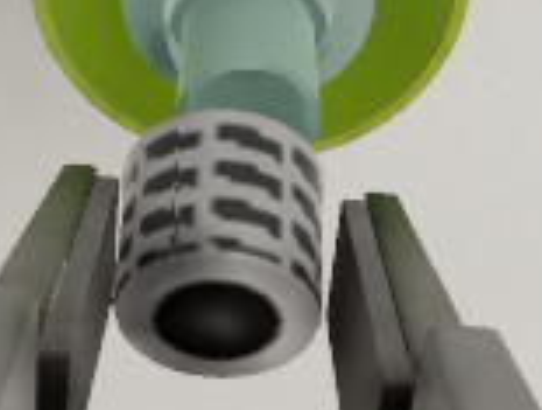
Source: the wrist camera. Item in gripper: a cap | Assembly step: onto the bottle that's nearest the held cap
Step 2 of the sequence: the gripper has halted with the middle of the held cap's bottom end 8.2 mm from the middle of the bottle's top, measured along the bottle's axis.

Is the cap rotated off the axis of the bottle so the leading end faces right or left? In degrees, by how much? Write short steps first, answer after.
Leading end at (223, 185)
20 mm back along its center line: (217, 301)
If it were straight, that would be at (220, 293)
The difference has a component of 2.8 px left
At about 8.18 px/mm, that's 2.8 / 8.18 = 0.3 mm
Its back end leans asin(0.3 / 20) = 1° that way, so its leading end points right
Final answer: 1° right

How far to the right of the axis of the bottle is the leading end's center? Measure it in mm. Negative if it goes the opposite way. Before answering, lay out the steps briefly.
Leading end at (223, 185), bottle at (248, 120)
Gap along the axis ≈ 8.2 mm
Pushed straight on, it lands at (224, 147)
Its miss has a component of 23.2 px left
Scale that way ≈ 7.22 px/mm
Offset = 23.2 / 7.22 = 3.2 mm
Final answer: -3.2

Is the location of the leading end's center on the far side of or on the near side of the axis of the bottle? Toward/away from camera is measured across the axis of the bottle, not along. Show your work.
Leading end at (223, 185), bottle at (248, 120)
Gap along the axis ≈ 8.2 mm
Pushed straight on, it lands at (224, 147)
Its miss has a component of 27.0 px to the far side
Scale that way ≈ 5.69 px/mm
Offset = 27.0 / 5.69 = 4.7 mm
Final answer: far side

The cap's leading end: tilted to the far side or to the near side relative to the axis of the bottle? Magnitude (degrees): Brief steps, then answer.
Leading end at (223, 185)
20 mm back along its center line: (217, 301)
If it were straight, that would be at (220, 293)
The difference has a component of 8.9 px to the far side
At about 5.67 px/mm, that's 8.9 / 5.67 = 1.6 mm
Its back end leans asin(1.6 / 20) = 5° that way, so its leading end points to the near side
Final answer: 5° to the near side
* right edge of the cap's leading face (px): (325, 188)
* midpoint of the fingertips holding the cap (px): (224, 248)
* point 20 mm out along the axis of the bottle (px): (247, 219)
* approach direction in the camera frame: [0.00, -0.67, 0.74]
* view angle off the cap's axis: 45°
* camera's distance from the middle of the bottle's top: 15.9 cm
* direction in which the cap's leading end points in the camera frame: [0.02, -0.72, 0.69]
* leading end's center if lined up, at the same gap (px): (248, 158)
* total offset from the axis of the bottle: 5.7 mm
